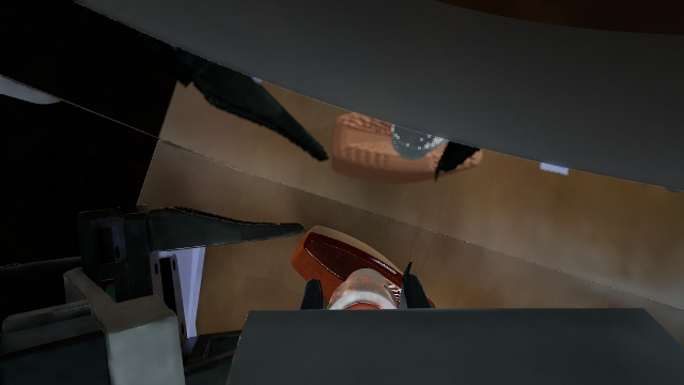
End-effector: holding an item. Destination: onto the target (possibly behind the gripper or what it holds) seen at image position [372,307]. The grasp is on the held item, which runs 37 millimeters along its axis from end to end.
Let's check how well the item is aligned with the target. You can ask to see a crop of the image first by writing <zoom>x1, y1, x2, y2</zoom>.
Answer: <zoom>320, 260, 440, 380</zoom>
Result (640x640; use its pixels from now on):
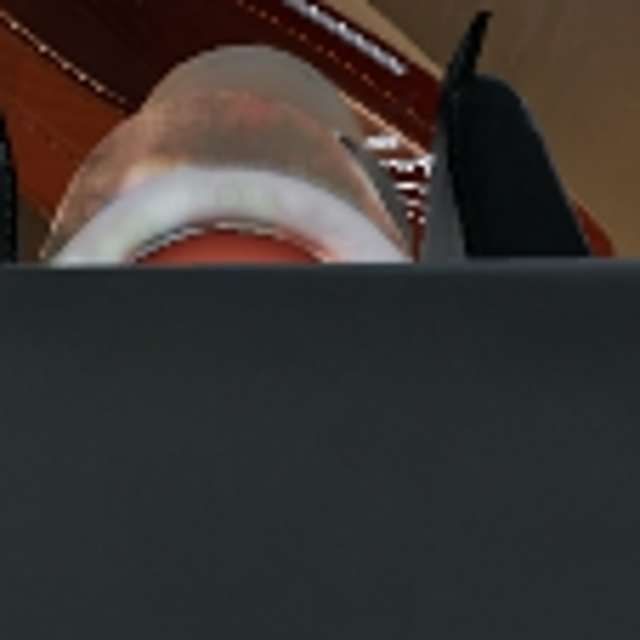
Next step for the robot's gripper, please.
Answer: Swing the item's rear end 3 deg right and 3 deg down in the image, pivoting on its leading end. Shift the item 4.1 mm right. Then slide it straight on.
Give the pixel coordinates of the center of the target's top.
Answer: (279, 254)
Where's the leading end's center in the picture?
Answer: (221, 267)
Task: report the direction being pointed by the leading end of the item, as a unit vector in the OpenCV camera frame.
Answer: [0.03, 0.09, 1.00]
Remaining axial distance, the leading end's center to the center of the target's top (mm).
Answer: Can't tell exactly from nearly end-on: about 0 to 15 mm. A look from the side would settle it.
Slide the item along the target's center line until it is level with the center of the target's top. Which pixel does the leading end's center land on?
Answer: (219, 257)
